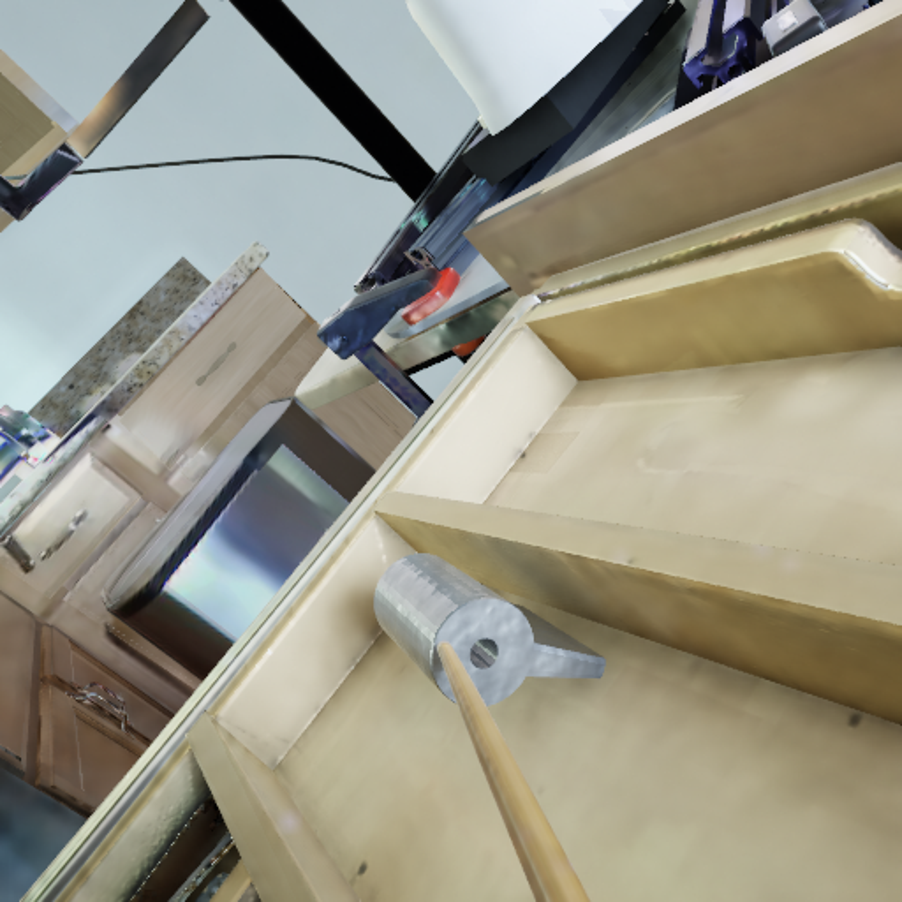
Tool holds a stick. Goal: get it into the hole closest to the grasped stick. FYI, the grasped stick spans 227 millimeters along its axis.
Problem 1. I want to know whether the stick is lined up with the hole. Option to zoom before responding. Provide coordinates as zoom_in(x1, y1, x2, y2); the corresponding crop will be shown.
zoom_in(330, 550, 520, 740)
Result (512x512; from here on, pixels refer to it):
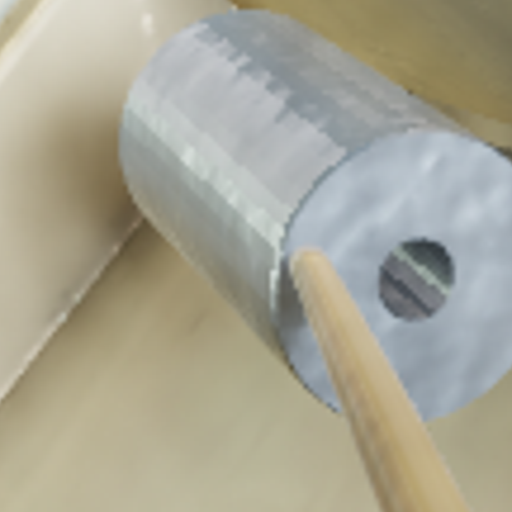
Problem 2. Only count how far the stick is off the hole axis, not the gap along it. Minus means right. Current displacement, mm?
10.1 mm
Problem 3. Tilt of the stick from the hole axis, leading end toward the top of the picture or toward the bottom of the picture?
up
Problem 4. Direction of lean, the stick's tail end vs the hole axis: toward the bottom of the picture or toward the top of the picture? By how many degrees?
down, 4.5 deg
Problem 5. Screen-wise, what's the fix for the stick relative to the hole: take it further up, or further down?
Take it further down on the screen.
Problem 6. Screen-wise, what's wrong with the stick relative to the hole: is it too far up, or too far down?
It's too far up on the screen.
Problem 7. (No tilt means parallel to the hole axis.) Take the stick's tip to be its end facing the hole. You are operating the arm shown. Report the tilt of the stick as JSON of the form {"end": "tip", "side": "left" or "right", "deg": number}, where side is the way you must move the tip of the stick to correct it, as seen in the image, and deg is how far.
{"end": "tip", "side": "left", "deg": 9.2}
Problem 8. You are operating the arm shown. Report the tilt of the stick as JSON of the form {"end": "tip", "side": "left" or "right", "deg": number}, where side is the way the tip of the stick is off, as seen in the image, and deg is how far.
{"end": "tip", "side": "right", "deg": 9.2}
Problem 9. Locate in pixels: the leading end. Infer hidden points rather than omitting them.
(308, 262)
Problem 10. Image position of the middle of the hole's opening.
(416, 279)
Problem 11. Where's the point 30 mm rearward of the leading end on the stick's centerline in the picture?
(389, 438)
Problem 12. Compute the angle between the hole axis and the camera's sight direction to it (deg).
30.0 deg
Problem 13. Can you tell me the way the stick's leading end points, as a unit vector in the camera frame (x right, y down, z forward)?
[-0.20, -0.19, 0.96]
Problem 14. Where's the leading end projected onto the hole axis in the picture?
(420, 283)
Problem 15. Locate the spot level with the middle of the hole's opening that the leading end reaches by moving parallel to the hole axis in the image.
(304, 259)
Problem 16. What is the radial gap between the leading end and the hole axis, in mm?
10.6 mm
